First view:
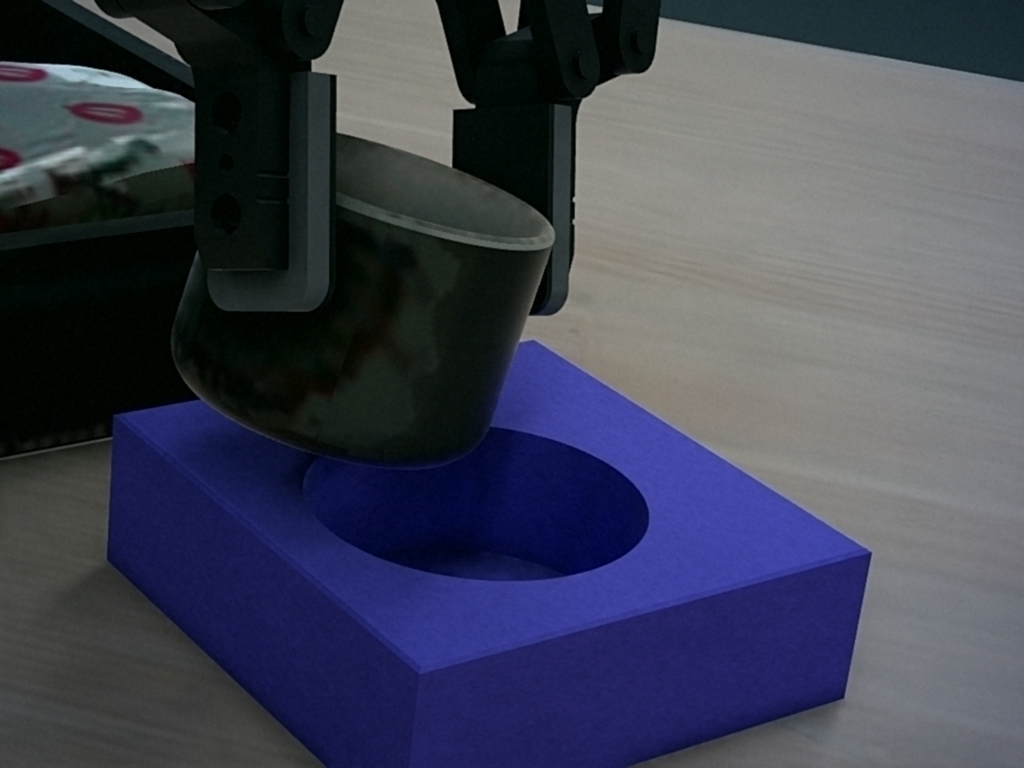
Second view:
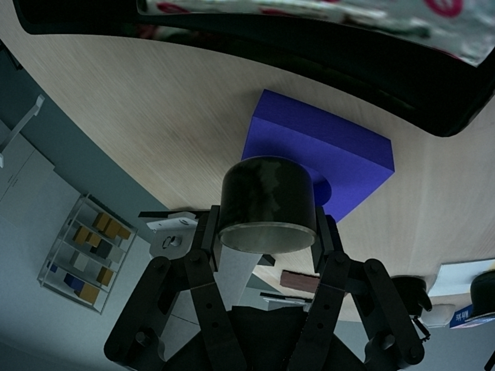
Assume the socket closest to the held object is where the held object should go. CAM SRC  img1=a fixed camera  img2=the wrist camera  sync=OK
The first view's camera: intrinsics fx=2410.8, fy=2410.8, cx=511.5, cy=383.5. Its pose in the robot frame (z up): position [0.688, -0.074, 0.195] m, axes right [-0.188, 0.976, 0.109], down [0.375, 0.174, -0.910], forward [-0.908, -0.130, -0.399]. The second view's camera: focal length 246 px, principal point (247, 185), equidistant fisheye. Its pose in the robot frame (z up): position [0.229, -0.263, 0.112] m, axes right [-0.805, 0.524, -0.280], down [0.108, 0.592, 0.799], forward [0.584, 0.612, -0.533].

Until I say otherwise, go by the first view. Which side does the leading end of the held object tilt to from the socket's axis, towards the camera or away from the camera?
Towards
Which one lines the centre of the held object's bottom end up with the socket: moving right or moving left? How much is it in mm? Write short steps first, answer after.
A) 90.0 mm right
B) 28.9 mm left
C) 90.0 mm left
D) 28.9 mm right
Leading end at (320, 412), socket at (477, 497)
Gap along the axis ≈ 11.7 mm
Pushed straight in, it lands at (315, 472)
Its miss has a component of 163.6 px left
Scale that way ≈ 5.66 px/mm
Offset = 163.6 / 5.66 = 28.9 mm
So: D
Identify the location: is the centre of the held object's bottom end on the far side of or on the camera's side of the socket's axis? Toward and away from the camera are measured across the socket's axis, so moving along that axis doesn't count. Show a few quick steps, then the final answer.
The first view: leading end at (320, 412), socket at (477, 497)
The second view: leading end at (267, 177), socket at (291, 188)
Let g be the gap along the axis, d the offset away from the first view's camera, and s the offset to the right in the first view
s ≈ -28.9 mm
In the first view it looks 11.5 mm out along the axis: 0.9 g + 0.44 d + 0.02 s = 11.5
In the second view it looks -3.7 mm out along the axis: 0.83 g - 0.38 d + 0.42 s = -3.7
Solving: g = 11.7 mm, d = 3.4 mm
So: Far side
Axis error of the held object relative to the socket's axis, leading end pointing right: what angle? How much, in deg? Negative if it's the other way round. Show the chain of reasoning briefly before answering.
Leading end at (320, 412)
30 mm back along its center line: (371, 254)
If it were straight, that would be at (333, 253)
The difference has a component of 36.6 px right
At about 5.85 px/mm, that's 36.6 / 5.85 = 6.3 mm
Its rear end leans asin(6.3 / 30) = 12° that way, so its leading end points left
So: -12
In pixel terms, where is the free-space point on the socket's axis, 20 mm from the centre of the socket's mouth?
(489, 394)
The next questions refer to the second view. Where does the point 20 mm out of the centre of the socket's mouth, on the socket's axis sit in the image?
(286, 211)
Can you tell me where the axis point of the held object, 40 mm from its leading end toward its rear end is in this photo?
(267, 235)
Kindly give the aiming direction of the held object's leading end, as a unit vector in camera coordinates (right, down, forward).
[0.04, -0.86, 0.51]
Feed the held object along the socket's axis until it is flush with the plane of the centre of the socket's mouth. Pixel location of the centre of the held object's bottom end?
(271, 164)
